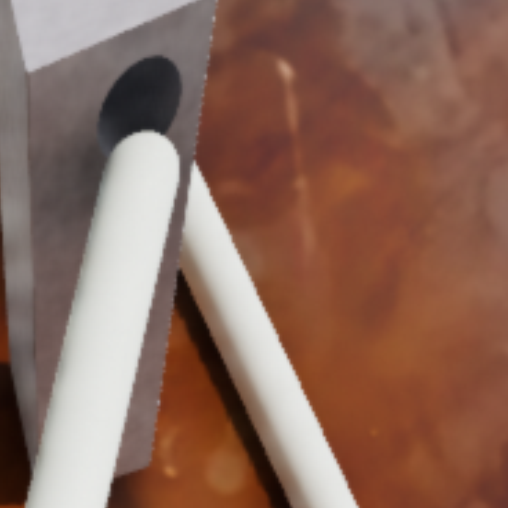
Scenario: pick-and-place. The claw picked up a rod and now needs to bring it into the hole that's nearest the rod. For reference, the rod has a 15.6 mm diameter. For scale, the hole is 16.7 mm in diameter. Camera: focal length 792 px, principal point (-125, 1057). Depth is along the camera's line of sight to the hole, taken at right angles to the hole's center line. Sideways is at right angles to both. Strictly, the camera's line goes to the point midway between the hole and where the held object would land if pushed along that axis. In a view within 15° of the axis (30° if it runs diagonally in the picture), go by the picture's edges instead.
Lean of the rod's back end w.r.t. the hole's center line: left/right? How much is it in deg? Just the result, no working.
left, 20°
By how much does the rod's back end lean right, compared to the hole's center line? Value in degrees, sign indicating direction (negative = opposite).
-20
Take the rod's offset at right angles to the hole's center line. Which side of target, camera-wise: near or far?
Far.
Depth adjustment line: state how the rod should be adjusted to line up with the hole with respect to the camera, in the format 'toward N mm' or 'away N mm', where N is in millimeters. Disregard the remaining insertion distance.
toward 3.9 mm
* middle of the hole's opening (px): (138, 111)
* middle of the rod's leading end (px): (140, 177)
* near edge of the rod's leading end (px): (132, 133)
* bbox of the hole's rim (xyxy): [97, 56, 181, 162]
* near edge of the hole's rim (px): (128, 67)
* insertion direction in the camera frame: [-0.16, -0.98, 0.11]
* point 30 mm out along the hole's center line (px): (168, 237)
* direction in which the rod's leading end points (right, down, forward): [0.23, -0.97, 0.09]
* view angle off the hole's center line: 39°
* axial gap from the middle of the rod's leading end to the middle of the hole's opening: 9.3 mm
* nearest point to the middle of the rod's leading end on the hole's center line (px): (147, 150)
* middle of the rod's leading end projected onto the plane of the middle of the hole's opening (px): (131, 140)
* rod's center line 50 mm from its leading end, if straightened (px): (189, 388)
